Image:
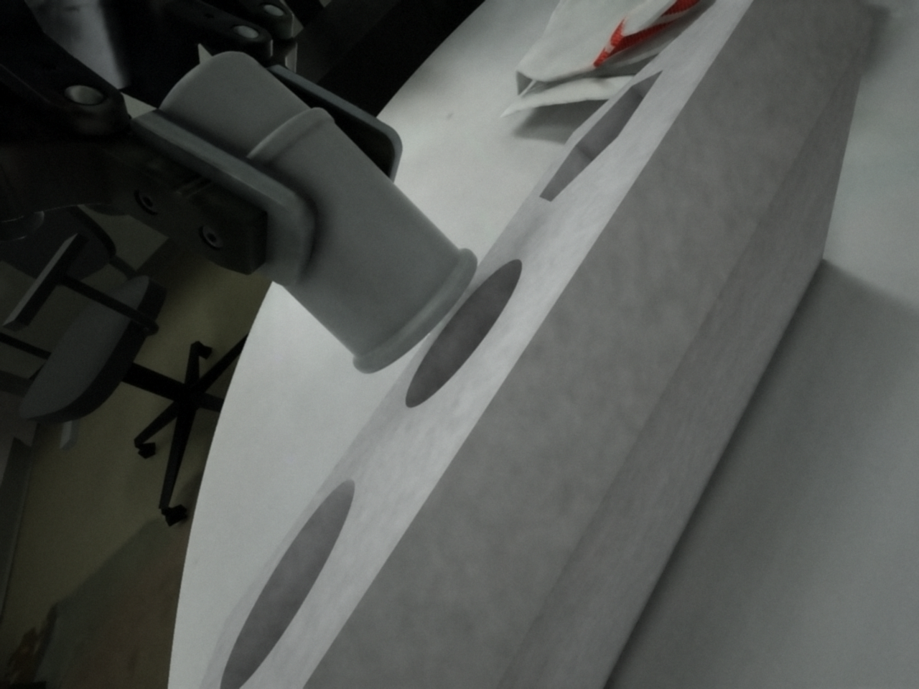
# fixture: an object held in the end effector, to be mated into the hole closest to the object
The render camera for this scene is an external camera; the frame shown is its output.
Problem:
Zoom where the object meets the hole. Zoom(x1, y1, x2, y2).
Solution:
zoom(160, 0, 620, 460)
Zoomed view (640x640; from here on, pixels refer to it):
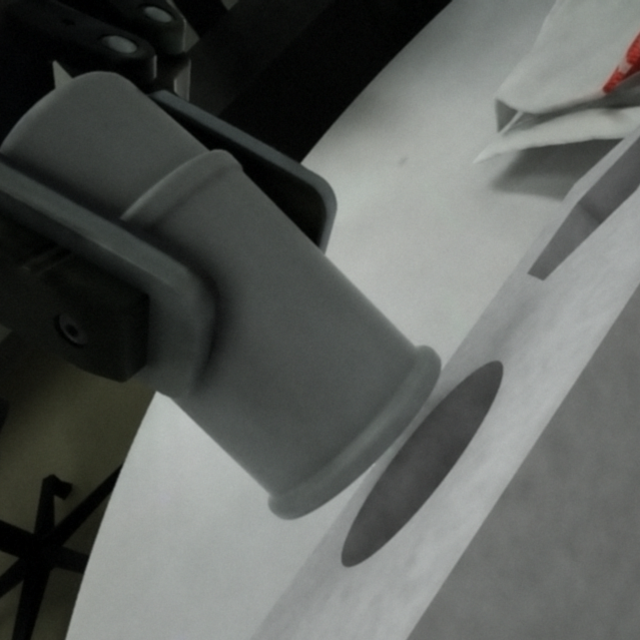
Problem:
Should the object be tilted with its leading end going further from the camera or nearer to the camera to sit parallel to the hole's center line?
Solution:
Nearer
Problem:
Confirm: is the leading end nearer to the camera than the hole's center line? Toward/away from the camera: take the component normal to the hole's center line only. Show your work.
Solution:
Leading end at x=360, y=437, hole at x=417, y=461
Gap along the axis ≈ 11.2 mm
Pushed straight in, it lands at x=404, y=471
Its miss has a component of 4.8 px further from the camera
Scale that way ≈ 0.99 px/mm
Offset = 4.8 / 0.99 = 4.8 mm
Final answer: No
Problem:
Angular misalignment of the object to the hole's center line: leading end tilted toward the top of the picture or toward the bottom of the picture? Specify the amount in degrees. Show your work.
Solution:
Leading end at x=360, y=437
50 mm back along its center line: x=157, y=235
If it were straight, that would be at x=140, y=271
The difference has a component of 37.5 px toward the top of the picture
At about 5.68 px/mm, that's 37.5 / 5.68 = 6.6 mm
Its back end leans asin(6.6 / 50) = 8° that way, so its leading end points toward the bottom of the picture
Final answer: 8° down
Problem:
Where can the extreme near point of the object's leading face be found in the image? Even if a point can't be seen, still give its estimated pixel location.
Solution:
x=384, y=461
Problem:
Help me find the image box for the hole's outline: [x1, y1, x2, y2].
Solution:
[341, 360, 503, 566]
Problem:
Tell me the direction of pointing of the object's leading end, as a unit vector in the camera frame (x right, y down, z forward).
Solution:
[0.66, 0.66, 0.36]
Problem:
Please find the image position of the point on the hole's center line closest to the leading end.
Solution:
x=372, y=426
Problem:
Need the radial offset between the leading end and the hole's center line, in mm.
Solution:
5.8
